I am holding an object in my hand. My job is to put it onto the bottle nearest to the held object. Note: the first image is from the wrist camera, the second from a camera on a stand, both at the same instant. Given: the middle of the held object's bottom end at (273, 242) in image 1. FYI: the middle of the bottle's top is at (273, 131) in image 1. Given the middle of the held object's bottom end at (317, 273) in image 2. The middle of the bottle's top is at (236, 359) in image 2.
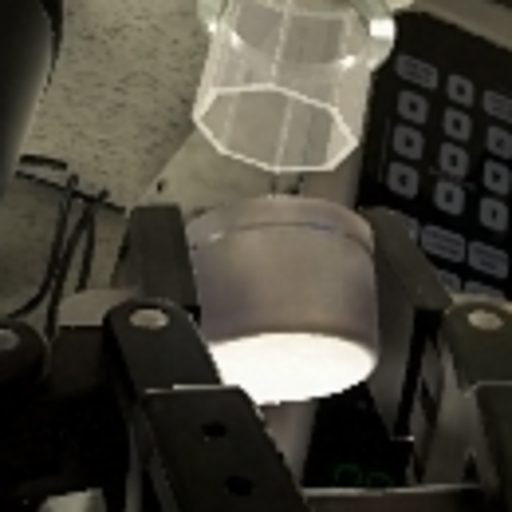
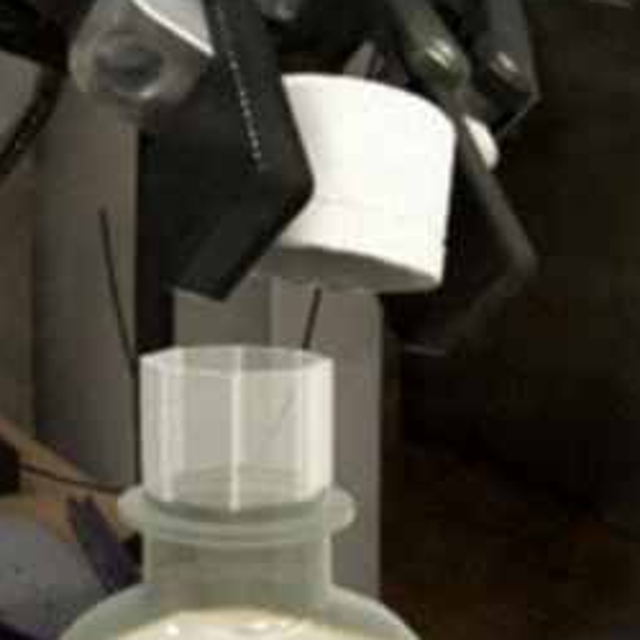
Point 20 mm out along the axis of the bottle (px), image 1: (247, 248)
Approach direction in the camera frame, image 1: [0.27, -0.82, 0.50]
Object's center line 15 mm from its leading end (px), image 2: (336, 162)
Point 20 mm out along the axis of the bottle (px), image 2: (238, 213)
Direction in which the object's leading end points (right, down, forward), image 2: [-0.14, 0.97, -0.21]
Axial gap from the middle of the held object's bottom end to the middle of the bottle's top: 12.6 mm
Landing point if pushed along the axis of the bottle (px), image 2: (316, 368)
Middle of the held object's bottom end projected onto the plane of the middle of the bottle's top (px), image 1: (288, 173)

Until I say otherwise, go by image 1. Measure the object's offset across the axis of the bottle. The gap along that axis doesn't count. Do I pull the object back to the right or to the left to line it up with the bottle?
left

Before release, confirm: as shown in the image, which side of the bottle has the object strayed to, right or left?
Right

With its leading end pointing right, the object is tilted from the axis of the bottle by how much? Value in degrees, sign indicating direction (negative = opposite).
-14

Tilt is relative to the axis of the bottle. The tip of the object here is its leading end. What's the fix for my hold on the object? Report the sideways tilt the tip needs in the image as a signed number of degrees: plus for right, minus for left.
14°

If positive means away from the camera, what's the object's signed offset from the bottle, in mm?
+12.7 mm

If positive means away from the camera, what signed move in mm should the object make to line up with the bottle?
-12.7 mm

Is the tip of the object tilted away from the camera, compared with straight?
Yes

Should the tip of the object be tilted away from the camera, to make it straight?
No

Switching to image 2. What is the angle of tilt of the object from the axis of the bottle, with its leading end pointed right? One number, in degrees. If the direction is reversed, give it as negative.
-9

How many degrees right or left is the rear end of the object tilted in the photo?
9° right.

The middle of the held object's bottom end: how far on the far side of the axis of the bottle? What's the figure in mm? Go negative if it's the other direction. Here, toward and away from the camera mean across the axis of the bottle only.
-7.6

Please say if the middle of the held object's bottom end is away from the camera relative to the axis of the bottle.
No
